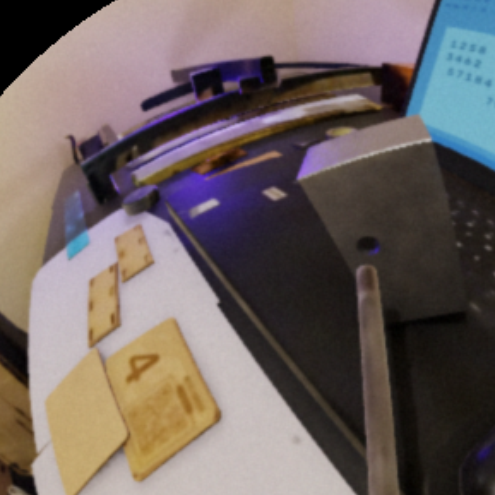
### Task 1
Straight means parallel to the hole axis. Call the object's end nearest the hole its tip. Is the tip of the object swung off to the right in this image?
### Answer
No.

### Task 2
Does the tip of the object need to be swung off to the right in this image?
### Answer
Yes.

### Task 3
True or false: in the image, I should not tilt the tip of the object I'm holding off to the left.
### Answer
True
